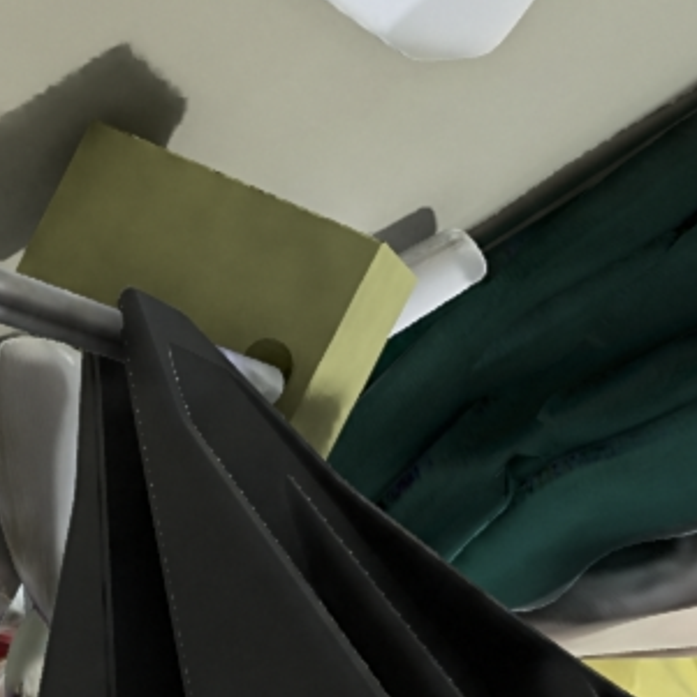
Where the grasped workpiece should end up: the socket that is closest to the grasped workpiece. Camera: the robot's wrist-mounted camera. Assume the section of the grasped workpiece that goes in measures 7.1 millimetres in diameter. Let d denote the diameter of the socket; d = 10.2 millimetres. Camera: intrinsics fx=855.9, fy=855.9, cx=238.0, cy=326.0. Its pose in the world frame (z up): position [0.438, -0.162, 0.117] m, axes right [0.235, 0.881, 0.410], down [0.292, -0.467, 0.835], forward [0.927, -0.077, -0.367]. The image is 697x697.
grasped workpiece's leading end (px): (267, 385)
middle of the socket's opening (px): (266, 366)
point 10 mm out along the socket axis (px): (244, 357)
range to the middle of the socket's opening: 15.6 cm
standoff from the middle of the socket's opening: 2.7 mm
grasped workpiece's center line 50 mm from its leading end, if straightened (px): (117, 333)
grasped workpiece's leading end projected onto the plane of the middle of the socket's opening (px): (273, 387)
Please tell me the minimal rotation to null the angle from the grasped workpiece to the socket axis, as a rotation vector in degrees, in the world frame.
[-3, 14, -13]
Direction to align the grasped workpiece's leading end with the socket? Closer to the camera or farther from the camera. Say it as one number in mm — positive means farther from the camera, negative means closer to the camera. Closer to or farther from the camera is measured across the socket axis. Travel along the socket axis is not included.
2.8
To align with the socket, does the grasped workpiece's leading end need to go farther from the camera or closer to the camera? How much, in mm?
farther, 2.8 mm
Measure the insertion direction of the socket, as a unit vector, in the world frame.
[0.98, 0.20, 0.00]
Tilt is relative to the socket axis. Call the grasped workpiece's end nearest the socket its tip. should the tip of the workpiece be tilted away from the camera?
yes
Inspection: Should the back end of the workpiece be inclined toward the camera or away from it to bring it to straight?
The back end should be inclined 19.3° toward the camera.
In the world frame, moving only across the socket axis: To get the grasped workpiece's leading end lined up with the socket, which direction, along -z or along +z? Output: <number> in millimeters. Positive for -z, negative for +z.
4.2
